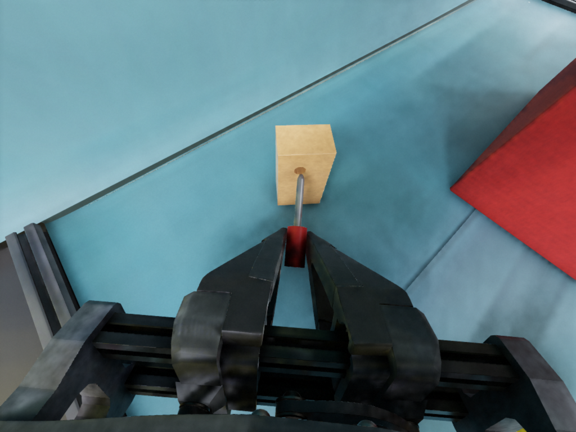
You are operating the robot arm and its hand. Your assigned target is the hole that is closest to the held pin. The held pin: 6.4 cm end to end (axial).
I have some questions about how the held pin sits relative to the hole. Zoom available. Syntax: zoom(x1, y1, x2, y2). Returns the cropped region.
zoom(250, 140, 350, 240)
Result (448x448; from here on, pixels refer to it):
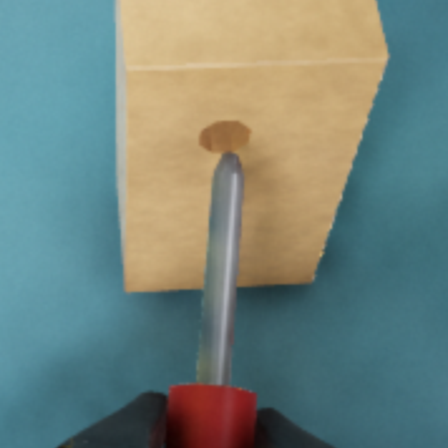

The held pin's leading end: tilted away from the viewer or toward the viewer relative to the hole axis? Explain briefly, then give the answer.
If it were straight, the held pin would be seen about 54° from end-on
It's seen about 68° from end-on
Its back end leans 68 - 54 = 14° away from the viewer, so its leading end points toward the viewer
Answer: toward

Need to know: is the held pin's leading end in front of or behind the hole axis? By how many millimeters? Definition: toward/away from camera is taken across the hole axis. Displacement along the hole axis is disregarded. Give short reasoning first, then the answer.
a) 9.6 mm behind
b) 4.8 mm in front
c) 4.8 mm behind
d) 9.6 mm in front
Leading end at x=230, y=154, hole at x=224, y=137
Gap along the axis ≈ 7.1 mm
Pushed straight in, it lands at x=225, y=118
Its miss has a component of 18.5 px toward the viewer
Scale that way ≈ 3.82 px/mm
Offset = 18.5 / 3.82 = 4.8 mm
Answer: b

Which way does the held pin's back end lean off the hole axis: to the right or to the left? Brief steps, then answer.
Leading end at x=230, y=154
30 mm back along its center line: x=216, y=339
If it were straight, that would be at x=252, y=322
The difference has a component of 39.3 px to the left
At about 6.76 px/mm, that's 39.3 / 6.76 = 5.8 mm
Its back end leans asin(5.8 / 30) = 11° that way, so its leading end points to the right
Answer: left

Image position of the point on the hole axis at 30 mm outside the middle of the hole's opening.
x=245, y=295
